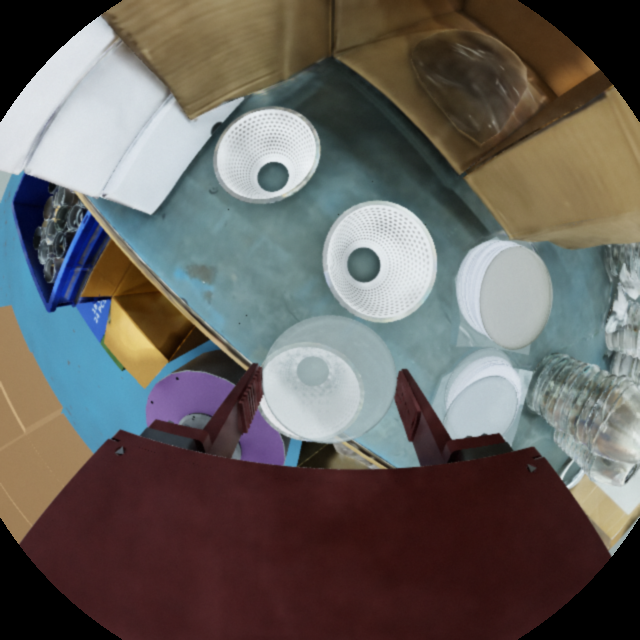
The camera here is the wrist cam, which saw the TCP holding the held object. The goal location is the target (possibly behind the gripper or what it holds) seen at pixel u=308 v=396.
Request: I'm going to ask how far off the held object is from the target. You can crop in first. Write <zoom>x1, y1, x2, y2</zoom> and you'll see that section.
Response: <zoom>180, 260, 460, 540</zoom>
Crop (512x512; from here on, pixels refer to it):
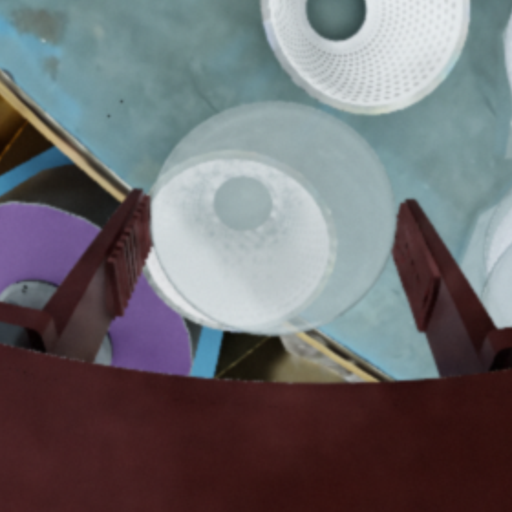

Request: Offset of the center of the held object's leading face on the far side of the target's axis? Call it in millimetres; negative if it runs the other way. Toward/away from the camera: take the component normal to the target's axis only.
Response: -16.3

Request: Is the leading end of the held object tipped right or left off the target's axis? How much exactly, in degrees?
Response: right, 1 degree

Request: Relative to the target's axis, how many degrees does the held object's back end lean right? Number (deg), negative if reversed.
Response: -1

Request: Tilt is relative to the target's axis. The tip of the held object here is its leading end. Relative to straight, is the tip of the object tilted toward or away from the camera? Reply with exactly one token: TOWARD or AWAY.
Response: AWAY
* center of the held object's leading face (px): (273, 225)
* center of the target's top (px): (234, 249)
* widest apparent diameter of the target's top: 203 px
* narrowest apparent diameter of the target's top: 180 px
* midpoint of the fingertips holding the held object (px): (273, 225)
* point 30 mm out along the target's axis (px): (226, 290)
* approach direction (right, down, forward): [0.04, -0.16, 0.99]
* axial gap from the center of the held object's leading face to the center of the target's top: 10.8 mm
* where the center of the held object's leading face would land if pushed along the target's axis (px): (273, 213)
